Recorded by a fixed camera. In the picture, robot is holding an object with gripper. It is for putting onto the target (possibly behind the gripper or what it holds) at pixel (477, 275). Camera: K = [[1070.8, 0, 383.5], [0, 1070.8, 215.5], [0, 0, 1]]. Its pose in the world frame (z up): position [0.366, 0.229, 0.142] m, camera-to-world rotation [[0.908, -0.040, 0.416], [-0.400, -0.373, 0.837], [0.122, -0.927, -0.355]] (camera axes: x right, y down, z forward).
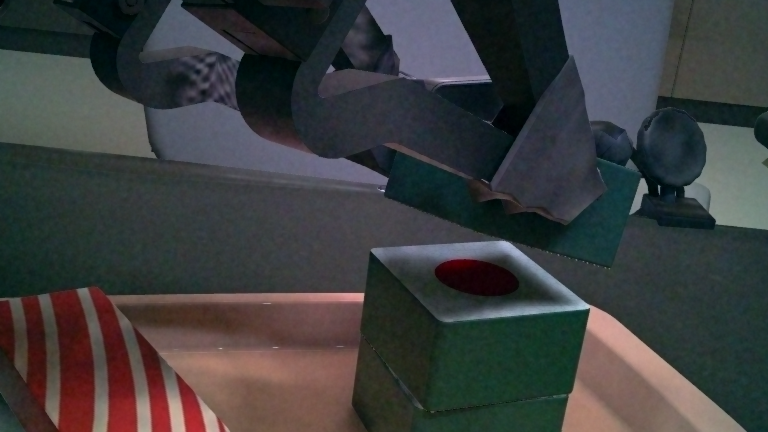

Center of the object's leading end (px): [494, 233]
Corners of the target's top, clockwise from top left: [366, 246], [507, 238], [595, 307], [439, 321]
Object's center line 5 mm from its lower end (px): [501, 211]
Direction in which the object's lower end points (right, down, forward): [-0.30, 0.95, 0.06]
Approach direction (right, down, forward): [-0.12, 0.93, 0.35]
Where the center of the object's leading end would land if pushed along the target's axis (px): [485, 284]
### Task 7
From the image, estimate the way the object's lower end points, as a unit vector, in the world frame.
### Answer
[-0.28, -0.19, -0.94]
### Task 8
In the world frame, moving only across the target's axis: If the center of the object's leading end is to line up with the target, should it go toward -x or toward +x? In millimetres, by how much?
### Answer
0 mm
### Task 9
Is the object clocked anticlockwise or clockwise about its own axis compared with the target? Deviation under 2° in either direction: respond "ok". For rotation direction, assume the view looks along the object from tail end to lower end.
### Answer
Anticlockwise
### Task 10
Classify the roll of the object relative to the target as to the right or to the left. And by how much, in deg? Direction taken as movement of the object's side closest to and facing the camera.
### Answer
4° right
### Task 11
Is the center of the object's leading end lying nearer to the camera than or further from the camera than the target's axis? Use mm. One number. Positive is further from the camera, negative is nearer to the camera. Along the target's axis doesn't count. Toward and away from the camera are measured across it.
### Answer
-4
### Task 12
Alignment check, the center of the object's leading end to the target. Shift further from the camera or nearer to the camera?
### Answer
Further
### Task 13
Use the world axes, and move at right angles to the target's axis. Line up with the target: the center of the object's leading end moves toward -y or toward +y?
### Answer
+y
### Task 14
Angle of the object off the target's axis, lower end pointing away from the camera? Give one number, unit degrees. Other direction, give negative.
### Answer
-18
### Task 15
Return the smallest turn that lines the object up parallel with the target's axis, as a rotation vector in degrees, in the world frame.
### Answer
[11, -17, 0]
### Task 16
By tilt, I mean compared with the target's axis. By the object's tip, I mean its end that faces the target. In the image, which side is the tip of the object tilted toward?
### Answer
Left
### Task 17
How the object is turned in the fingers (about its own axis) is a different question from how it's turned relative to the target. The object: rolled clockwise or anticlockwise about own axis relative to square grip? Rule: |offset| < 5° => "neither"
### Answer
neither
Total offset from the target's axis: 4 mm
